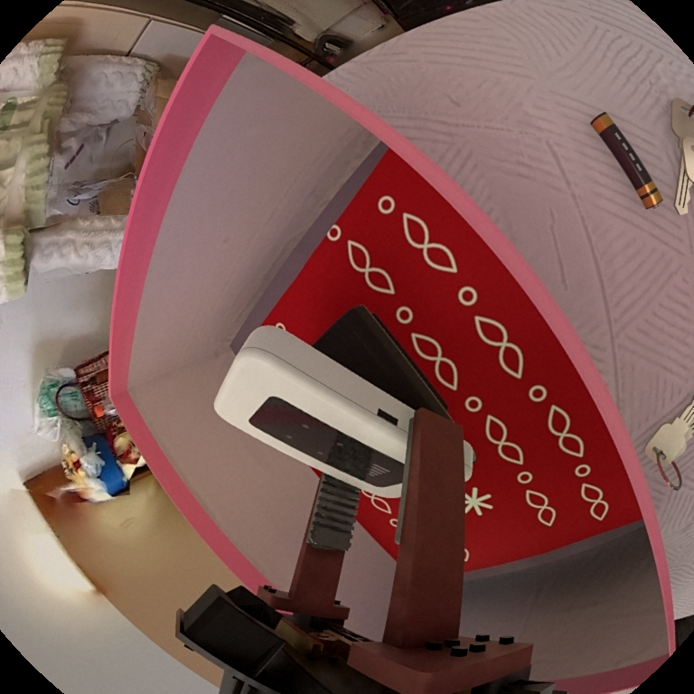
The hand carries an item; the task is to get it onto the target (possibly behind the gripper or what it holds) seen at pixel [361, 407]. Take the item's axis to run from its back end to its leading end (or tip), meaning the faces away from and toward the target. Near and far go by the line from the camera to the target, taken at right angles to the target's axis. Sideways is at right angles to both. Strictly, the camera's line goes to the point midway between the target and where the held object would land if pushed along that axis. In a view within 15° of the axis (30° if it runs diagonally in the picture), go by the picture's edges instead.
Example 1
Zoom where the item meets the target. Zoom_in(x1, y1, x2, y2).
zoom_in(180, 180, 600, 600)
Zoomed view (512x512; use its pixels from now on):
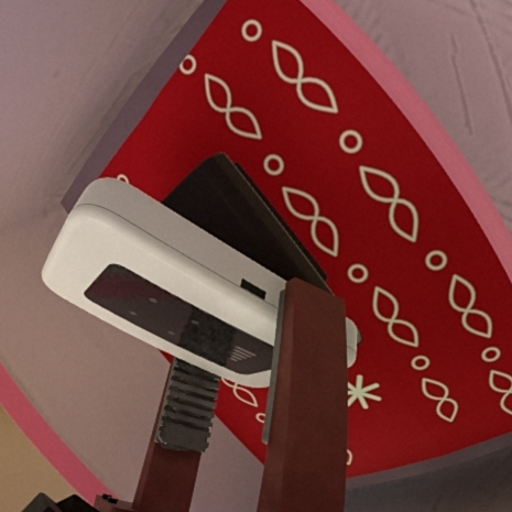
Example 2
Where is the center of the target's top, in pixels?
x=221, y=277
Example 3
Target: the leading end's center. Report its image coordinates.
x=202, y=293
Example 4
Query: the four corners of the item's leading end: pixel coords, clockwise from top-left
x=102, y=161, x=368, y=326, x=258, y=361, x=53, y=252
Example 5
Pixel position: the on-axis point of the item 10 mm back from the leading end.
x=194, y=320
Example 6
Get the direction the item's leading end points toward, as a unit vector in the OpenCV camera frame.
[0.25, -0.70, 0.66]
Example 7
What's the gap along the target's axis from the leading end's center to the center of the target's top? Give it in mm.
26 mm
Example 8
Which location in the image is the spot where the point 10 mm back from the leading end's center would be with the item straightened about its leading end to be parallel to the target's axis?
x=186, y=309
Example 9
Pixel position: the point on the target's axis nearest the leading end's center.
x=186, y=311
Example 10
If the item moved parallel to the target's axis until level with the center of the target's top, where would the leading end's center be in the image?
x=237, y=259
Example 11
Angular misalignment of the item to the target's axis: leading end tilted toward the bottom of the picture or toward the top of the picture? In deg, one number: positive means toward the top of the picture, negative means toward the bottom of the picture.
25
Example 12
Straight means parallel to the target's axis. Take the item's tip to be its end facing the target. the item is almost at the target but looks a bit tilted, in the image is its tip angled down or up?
its tip is angled up.
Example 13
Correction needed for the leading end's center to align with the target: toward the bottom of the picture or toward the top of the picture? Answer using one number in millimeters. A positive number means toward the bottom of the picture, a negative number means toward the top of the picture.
1
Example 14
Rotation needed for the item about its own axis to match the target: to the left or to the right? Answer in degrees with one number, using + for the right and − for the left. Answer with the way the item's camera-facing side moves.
2
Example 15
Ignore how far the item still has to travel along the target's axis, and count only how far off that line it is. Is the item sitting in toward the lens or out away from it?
in
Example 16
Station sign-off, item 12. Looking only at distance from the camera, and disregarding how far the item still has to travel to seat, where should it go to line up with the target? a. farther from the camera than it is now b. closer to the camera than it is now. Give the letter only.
a
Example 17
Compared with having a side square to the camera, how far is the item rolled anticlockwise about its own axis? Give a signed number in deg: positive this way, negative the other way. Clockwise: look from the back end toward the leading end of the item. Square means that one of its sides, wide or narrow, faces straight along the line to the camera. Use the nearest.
-24
